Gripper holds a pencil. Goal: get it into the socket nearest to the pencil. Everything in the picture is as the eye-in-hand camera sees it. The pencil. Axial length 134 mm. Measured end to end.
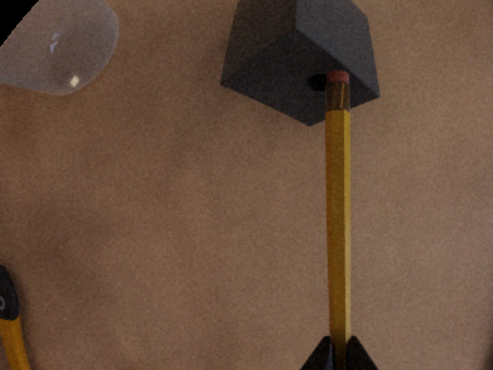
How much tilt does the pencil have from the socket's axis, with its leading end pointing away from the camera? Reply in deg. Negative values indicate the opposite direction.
-20
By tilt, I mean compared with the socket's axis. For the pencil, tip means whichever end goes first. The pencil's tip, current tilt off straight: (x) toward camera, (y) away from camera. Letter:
x
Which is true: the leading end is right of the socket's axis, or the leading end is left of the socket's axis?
right
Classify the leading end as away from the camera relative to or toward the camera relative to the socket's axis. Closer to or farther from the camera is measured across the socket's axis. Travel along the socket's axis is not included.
toward
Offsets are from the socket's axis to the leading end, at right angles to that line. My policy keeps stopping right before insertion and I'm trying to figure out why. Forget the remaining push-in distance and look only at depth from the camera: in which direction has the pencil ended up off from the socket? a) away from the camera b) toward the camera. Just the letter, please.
b
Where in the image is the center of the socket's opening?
[321, 82]
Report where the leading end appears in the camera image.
[337, 73]
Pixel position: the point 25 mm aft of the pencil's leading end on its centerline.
[337, 145]
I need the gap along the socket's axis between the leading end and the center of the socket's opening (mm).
4
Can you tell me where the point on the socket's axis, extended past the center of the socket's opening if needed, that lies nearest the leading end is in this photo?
[321, 91]
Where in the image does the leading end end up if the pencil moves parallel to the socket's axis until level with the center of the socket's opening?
[336, 65]
